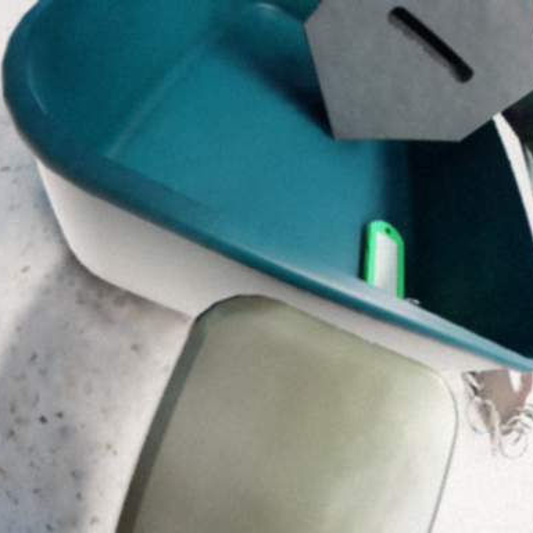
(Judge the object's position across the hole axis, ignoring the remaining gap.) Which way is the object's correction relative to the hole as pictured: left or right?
Right

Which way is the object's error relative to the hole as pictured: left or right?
Left

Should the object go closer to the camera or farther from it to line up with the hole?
Farther

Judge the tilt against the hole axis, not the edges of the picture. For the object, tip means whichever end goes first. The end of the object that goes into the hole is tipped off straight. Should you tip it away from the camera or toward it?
toward

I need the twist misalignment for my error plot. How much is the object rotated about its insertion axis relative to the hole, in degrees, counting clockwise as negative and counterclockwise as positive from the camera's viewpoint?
12°

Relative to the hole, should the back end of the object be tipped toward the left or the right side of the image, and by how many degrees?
Toward the right side, 10 degrees

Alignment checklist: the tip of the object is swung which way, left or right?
right
